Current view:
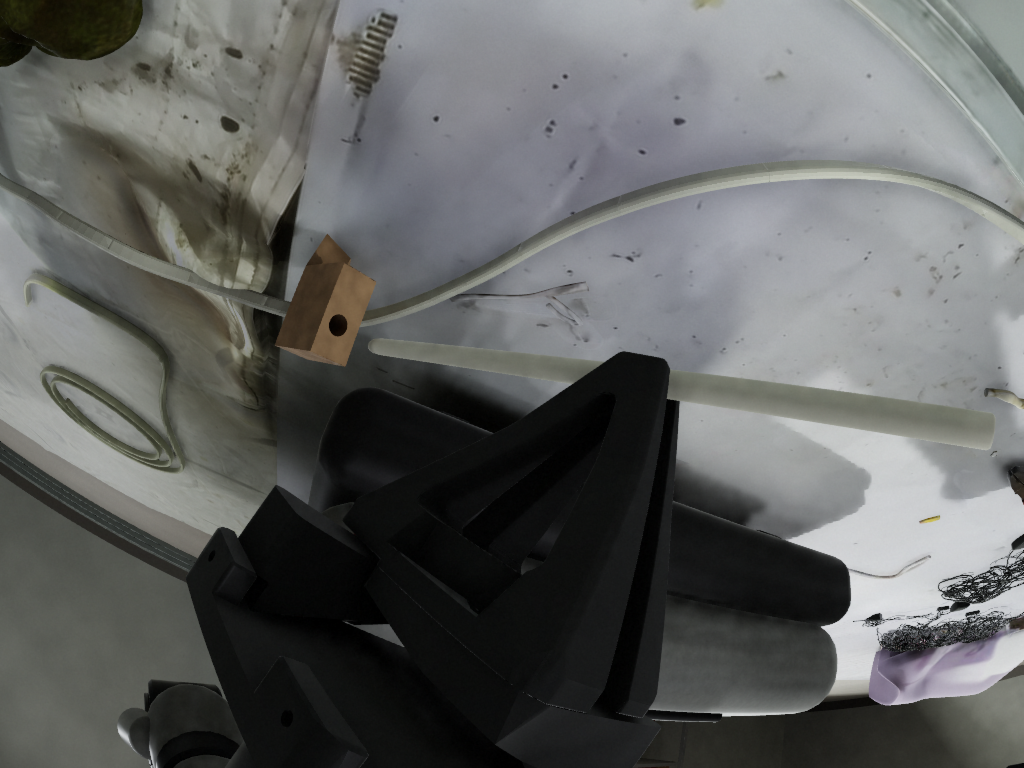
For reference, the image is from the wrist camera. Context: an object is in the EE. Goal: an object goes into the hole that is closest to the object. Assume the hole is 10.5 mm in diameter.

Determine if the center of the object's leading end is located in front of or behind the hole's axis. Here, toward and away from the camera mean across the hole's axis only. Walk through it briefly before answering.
Leading end at [371, 345], hole at [338, 325]
Gap along the axis ≈ 21.2 mm
Pushed straight in, it lands at [345, 342]
Its miss has a component of 9.1 px away from the viewer
Scale that way ≈ 1.74 px/mm
Offset = 9.1 / 1.74 = 5.2 mm
Answer: Behind
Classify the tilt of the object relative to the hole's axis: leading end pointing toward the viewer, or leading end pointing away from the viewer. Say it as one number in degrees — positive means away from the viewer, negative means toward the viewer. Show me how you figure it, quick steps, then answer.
If it were straight, the object would be seen about 37° from end-on
It's seen about 29° from end-on
Its back end leans 37 - 29 = 8° toward the viewer, so its leading end points away from the viewer
Answer: 8
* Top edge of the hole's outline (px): [339, 314]
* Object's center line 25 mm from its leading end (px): [401, 349]
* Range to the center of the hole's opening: 24.3 cm
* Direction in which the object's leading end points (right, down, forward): [-0.70, -0.12, 0.71]
